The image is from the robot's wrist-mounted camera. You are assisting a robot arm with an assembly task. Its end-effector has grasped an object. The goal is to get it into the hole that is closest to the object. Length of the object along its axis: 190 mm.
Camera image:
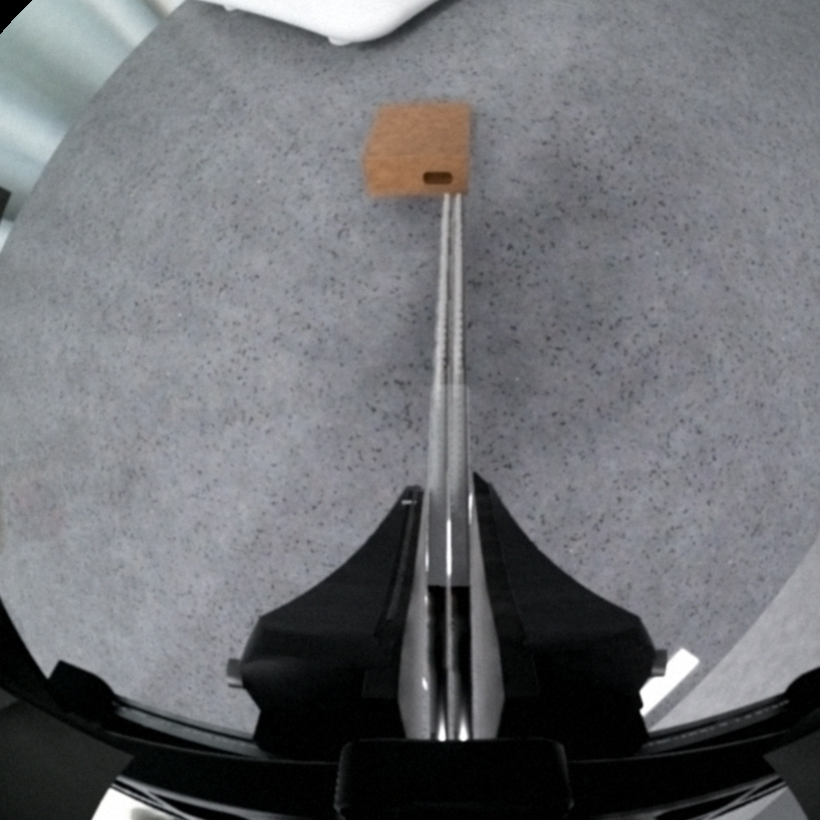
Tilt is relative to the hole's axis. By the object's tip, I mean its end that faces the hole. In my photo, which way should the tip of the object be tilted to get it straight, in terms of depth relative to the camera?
Away from the camera
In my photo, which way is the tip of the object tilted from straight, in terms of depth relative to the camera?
Toward the camera
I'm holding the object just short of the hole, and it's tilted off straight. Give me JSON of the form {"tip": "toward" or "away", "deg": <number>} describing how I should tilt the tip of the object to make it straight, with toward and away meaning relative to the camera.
{"tip": "away", "deg": 9}
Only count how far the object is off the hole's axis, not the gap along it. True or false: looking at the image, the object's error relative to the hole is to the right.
True
